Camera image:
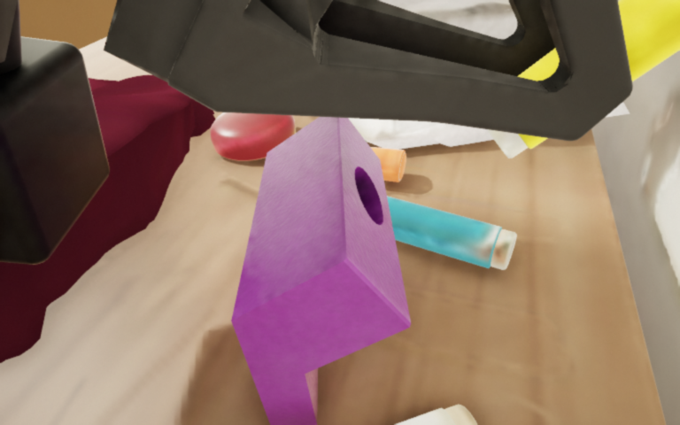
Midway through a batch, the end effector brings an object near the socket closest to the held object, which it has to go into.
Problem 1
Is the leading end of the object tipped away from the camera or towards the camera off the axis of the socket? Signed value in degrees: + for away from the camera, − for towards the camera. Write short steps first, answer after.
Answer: Leading end at [490, 136]
30 mm back along its center line: [612, 48]
If it were straight, that would be at [618, 62]
The difference has a component of 3.9 px towards the camera
At about 1.59 px/mm, that's 3.9 / 1.59 = 2.5 mm
Its rear end leans asin(2.5 / 30) = 5° that way, so its leading end points away from the camera
Final answer: 5

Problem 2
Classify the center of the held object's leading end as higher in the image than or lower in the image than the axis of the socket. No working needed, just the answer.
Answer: lower

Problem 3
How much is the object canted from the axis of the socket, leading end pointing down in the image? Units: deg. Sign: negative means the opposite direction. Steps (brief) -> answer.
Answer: Leading end at [490, 136]
30 mm back along its center line: [612, 48]
If it were straight, that would be at [618, 62]
The difference has a component of 15.1 px up in the image
At about 4.65 px/mm, that's 15.1 / 4.65 = 3.2 mm
Its rear end leans asin(3.2 / 30) = 6° that way, so its leading end points down in the image
Final answer: 6

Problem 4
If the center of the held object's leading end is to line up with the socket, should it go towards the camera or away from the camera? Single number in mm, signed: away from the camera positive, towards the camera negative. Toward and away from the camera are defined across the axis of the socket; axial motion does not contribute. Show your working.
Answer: Leading end at [490, 136], socket at [368, 194]
Gap along the axis ≈ 32.9 mm
Pushed straight in, it lands at [375, 202]
Its miss has a component of 1.6 px away from the camera
Scale that way ≈ 0.99 px/mm
Offset = 1.6 / 0.99 = 1.6 mm
Final answer: -1.6
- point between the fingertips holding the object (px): [578, 93]
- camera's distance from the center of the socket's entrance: 11.5 cm
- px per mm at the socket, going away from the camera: 1.0
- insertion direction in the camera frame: [-0.81, 0.47, 0.34]
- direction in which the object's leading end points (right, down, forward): [-0.73, 0.55, 0.41]
